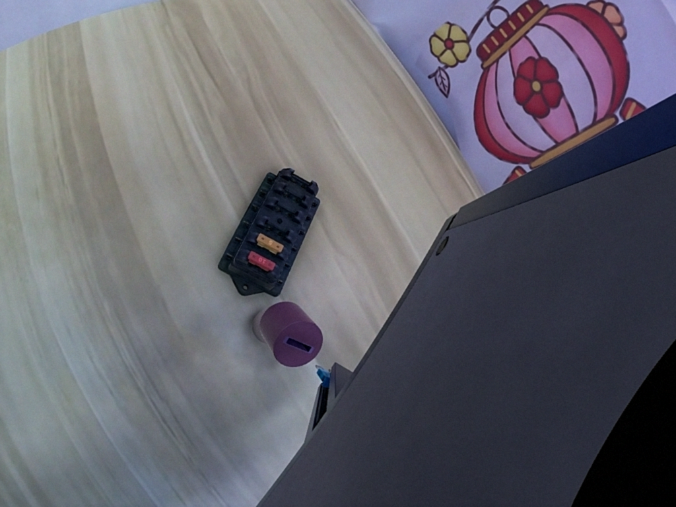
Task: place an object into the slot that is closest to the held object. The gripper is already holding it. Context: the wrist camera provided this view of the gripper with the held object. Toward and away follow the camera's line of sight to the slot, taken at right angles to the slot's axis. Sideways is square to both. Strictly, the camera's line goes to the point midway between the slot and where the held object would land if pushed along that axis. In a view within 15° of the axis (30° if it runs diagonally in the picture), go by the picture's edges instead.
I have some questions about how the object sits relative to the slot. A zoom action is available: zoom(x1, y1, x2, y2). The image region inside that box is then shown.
zoom(260, 290, 360, 390)
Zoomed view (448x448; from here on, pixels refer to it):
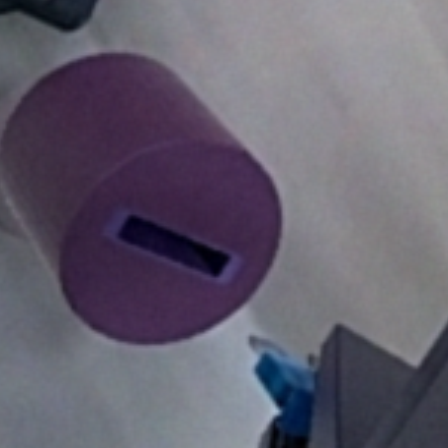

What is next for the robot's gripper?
Tilt the object's back end 3 deg away from the viewer, pivoting on its leading end. Roll it 3 deg clockwise, as seen from its back end. Shift the object 3.5 mm to the left. Then push it straight in.

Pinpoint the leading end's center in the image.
[290, 349]

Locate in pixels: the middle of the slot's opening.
[174, 247]

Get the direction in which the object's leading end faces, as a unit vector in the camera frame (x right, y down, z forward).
[-0.43, -0.24, 0.87]

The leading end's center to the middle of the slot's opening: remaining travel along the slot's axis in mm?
30.0 mm

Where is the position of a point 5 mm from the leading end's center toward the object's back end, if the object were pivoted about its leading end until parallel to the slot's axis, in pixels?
[308, 371]

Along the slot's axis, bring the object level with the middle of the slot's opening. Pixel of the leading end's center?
[196, 234]
